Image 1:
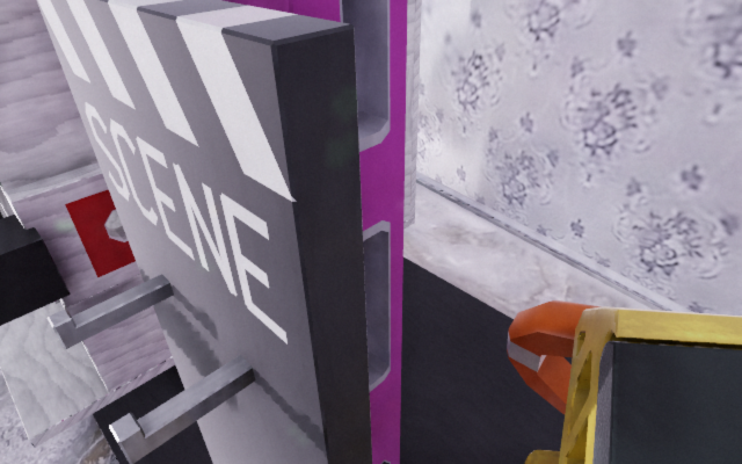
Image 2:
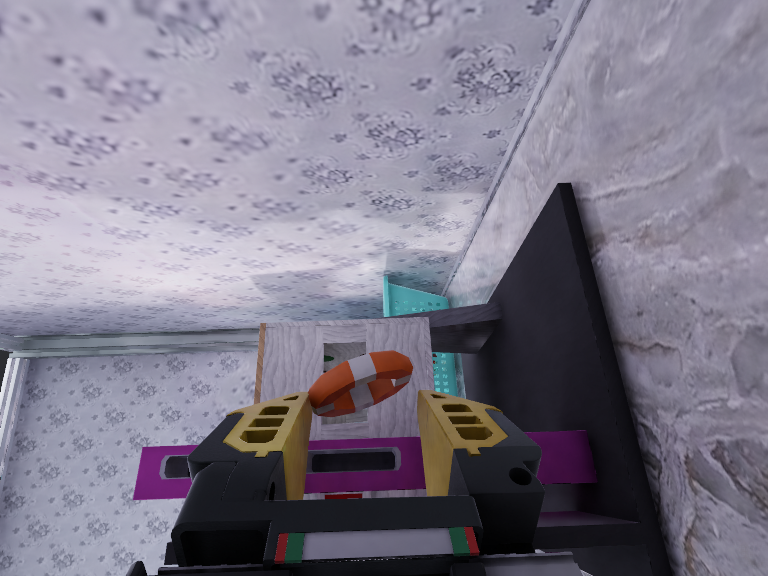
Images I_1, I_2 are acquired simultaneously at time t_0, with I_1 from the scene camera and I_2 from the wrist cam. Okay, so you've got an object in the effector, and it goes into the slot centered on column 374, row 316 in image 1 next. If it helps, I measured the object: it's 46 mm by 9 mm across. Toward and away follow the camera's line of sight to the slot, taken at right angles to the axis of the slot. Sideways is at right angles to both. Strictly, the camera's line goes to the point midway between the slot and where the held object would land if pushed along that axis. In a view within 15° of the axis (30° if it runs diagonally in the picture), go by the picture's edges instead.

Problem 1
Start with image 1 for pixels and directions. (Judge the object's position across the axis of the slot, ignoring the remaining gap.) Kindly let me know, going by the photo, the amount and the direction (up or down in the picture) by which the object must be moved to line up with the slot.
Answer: Down, 14.7 mm
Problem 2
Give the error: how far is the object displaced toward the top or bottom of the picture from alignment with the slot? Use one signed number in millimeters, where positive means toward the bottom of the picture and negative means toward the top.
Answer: -14.7 mm
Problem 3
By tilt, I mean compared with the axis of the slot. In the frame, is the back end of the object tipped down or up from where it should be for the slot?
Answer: up
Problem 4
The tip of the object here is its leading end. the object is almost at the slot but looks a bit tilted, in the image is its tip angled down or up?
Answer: its tip is angled down.
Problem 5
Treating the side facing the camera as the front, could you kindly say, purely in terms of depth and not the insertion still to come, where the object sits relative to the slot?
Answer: Behind it
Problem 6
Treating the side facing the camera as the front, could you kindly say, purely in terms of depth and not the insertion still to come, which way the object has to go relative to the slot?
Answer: Toward the front
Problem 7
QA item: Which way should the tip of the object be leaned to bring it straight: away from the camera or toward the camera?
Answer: The tip should be leaned 7° away from the camera.
